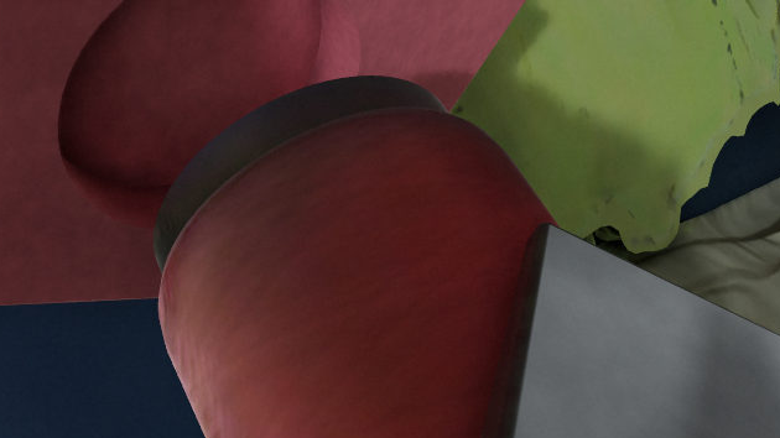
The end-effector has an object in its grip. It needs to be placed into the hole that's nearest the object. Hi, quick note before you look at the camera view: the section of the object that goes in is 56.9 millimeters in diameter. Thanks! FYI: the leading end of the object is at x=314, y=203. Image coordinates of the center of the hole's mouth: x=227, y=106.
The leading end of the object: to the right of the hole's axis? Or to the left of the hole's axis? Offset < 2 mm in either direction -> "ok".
ok

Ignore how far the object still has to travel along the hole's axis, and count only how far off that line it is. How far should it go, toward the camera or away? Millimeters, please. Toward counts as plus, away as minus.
+1 mm

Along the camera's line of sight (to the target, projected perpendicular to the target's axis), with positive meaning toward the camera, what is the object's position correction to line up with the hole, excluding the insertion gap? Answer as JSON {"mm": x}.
{"mm": 1}

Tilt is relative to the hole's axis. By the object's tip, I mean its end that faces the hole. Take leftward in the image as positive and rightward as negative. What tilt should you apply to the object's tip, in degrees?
9°

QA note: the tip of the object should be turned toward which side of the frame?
Left
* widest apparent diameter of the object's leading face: 326 px
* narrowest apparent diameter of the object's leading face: 188 px
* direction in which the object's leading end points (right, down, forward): [-0.46, -0.73, 0.50]
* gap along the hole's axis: 27 mm
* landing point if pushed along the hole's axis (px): x=233, y=107
